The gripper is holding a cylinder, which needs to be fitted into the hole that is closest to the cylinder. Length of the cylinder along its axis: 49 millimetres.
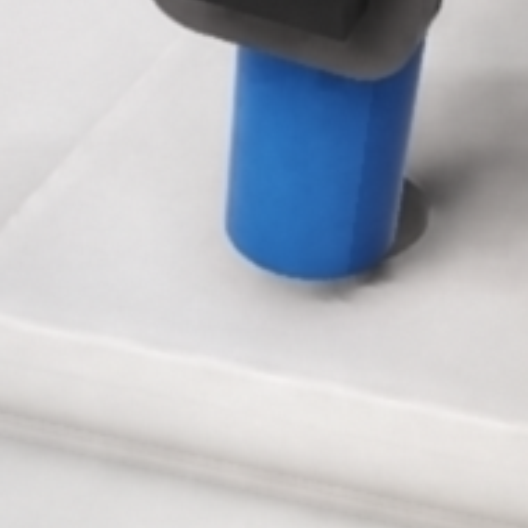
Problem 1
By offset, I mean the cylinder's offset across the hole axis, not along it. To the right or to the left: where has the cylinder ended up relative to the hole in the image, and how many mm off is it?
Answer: To the left, 3 mm

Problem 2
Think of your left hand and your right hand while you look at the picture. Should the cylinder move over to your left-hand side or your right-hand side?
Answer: It should move over to the right-hand side.

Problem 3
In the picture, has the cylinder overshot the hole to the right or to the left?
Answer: It has overshot to the left.

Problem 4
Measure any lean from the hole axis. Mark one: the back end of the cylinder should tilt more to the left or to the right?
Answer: left

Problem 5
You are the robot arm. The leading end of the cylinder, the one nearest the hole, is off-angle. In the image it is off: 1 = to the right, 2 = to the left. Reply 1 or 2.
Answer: 2

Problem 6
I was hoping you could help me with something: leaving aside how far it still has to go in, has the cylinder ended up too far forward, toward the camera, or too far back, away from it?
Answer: forward

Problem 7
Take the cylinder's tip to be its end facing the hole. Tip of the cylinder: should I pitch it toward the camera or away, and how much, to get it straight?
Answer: Toward, 3°

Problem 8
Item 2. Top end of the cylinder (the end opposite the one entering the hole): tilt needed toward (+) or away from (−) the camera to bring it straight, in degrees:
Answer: -3°
